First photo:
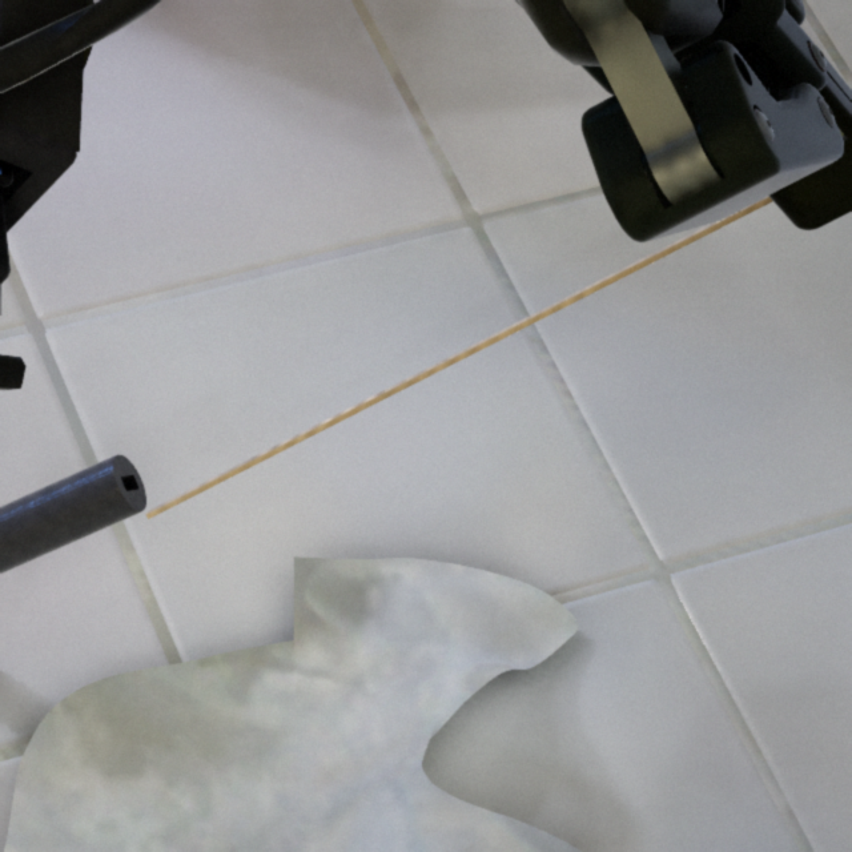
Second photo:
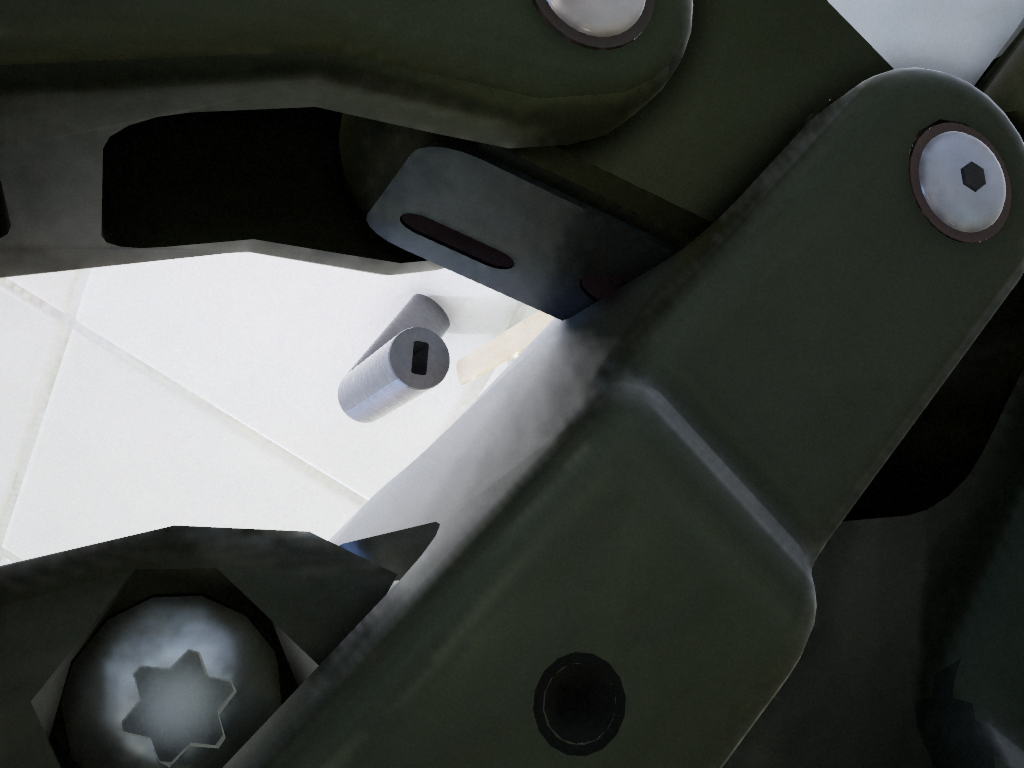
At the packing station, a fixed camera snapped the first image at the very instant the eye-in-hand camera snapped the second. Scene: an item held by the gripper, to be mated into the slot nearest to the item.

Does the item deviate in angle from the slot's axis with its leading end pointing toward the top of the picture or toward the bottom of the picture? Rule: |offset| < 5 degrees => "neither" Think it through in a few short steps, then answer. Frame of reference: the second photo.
Leading end at (460,373)
30 mm back along its center line: (513,341)
If it were straight, that would be at (521,337)
The difference has a component of 5.2 px toward the bottom of the picture
At about 5.65 px/mm, that's 5.2 / 5.65 = 0.9 mm
Its rear end leans asin(0.9 / 30) = 2° that way, so its leading end points toward the top of the picture
So: neither
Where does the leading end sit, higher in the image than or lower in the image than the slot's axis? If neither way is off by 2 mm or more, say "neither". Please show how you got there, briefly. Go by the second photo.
Leading end at (460,373), slot at (420,358)
Gap along the axis ≈ 2.5 mm
Pushed straight in, it lands at (455,375)
Its miss has a component of 14.4 px toward the bottom of the picture
Scale that way ≈ 4.95 px/mm
Offset = 14.4 / 4.95 = 2.9 mm
So: lower
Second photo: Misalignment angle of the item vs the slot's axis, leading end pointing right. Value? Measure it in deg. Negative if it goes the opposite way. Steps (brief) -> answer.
Leading end at (460,373)
30 mm back along its center line: (513,341)
If it were straight, that would be at (521,337)
The difference has a component of 8.3 px left
At about 5.38 px/mm, that's 8.3 / 5.38 = 1.5 mm
Its rear end leans asin(1.5 / 30) = 3° that way, so its leading end points right
So: 3
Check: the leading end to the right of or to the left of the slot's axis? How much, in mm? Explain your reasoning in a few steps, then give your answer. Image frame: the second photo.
Leading end at (460,373), slot at (420,358)
Gap along the axis ≈ 2.5 mm
Pushed straight in, it lands at (455,375)
Its miss has a component of 35.9 px right
Scale that way ≈ 4.83 px/mm
Offset = 35.9 / 4.83 = 7.4 mm
So: right, 7.4 mm
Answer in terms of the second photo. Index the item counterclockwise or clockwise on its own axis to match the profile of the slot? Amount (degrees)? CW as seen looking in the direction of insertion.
clockwise, 13 degrees
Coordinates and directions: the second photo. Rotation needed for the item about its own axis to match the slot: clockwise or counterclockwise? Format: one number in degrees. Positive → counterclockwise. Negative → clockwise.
-13
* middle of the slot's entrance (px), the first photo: (130,483)
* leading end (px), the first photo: (149,514)
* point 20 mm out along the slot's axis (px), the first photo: (214,445)
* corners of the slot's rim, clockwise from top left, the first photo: (120,476), (133,474), (139,489), (126,491)
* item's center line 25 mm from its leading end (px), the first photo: (252,462)
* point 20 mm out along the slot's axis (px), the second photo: (455,333)
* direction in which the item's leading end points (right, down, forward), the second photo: [-0.35, 0.17, 0.92]
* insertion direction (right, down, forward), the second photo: [-0.39, 0.20, 0.90]
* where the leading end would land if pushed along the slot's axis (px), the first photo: (139,518)
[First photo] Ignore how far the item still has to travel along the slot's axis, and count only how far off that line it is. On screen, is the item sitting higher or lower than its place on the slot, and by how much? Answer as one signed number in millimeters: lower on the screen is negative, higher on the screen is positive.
-7.4 mm
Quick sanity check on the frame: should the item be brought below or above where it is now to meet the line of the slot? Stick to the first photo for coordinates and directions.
Above
